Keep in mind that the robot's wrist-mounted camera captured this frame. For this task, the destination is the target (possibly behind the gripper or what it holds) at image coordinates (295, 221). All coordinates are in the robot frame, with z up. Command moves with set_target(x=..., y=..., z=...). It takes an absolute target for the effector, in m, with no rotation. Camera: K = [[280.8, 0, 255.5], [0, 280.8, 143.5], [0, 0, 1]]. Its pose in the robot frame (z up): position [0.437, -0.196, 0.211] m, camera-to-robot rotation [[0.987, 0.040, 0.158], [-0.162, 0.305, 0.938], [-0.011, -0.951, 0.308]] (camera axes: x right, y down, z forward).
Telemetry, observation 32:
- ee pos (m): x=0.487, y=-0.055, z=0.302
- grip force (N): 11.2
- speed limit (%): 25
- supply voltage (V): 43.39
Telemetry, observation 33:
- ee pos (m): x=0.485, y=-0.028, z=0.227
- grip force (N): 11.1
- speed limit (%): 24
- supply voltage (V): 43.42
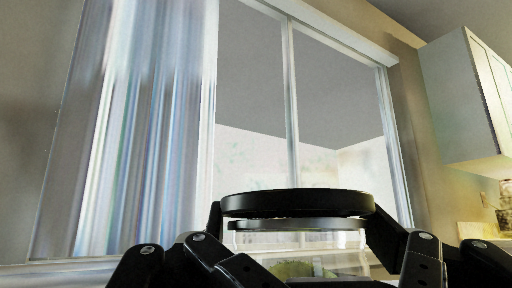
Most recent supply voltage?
43.42 V

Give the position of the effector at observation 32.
x=0.487, y=-0.055, z=0.302
